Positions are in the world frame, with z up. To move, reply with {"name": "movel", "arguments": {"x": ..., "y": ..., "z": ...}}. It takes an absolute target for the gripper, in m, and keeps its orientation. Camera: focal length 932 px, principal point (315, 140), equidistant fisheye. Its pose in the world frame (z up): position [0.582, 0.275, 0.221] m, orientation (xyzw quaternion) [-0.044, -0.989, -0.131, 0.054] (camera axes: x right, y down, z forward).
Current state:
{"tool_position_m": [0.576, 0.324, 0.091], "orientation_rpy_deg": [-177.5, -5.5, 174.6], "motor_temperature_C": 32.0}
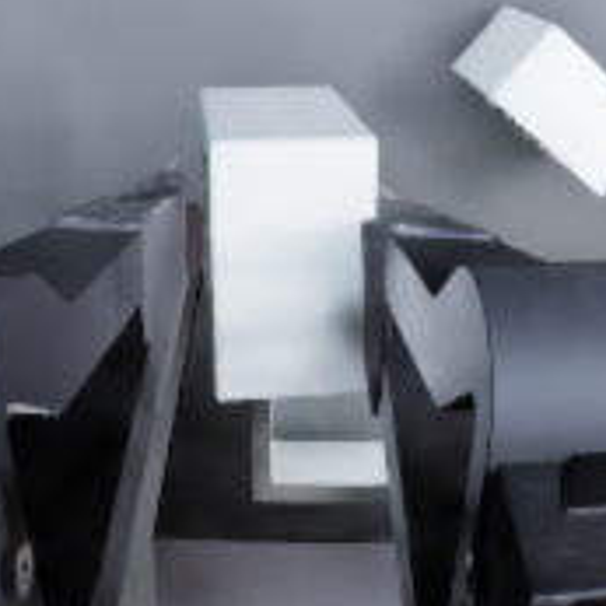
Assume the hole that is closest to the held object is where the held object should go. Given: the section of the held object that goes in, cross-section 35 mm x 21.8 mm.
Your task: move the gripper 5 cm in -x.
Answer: {"name": "movel", "arguments": {"x": 0.526, "y": 0.324, "z": 0.091}}
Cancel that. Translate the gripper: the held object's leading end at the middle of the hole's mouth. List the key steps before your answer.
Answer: Now at [0.576, 0.324, 0.091]
Move by [-0.009, 0.016, -0.001]
x: 0.576 - 0.009 = 0.567
y: 0.324 + 0.016 = 0.340
z: 0.091 - 0.001 = 0.090
=> {"name": "movel", "arguments": {"x": 0.567, "y": 0.340, "z": 0.090}}
